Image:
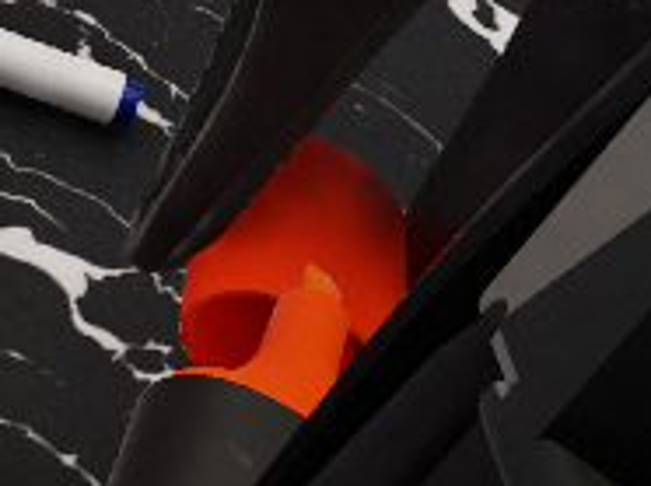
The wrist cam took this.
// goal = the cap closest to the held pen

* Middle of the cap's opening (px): (292, 365)
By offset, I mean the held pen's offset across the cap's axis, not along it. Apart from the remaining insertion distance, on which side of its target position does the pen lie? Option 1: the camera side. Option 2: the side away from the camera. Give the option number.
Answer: 1
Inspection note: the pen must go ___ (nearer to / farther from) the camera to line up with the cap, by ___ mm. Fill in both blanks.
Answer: Farther from, 16 mm
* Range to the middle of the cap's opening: 24.7 cm
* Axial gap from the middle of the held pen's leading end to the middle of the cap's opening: 3 mm
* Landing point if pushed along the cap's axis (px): (326, 256)
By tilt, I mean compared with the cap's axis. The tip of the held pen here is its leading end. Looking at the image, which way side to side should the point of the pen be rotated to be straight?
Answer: Left
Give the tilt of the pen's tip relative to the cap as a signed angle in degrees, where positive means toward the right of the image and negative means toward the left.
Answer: +8°
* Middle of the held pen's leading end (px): (324, 274)
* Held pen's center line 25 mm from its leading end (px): (271, 447)
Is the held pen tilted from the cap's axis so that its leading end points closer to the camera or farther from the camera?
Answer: Closer
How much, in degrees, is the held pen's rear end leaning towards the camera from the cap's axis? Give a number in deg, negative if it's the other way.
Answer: -4
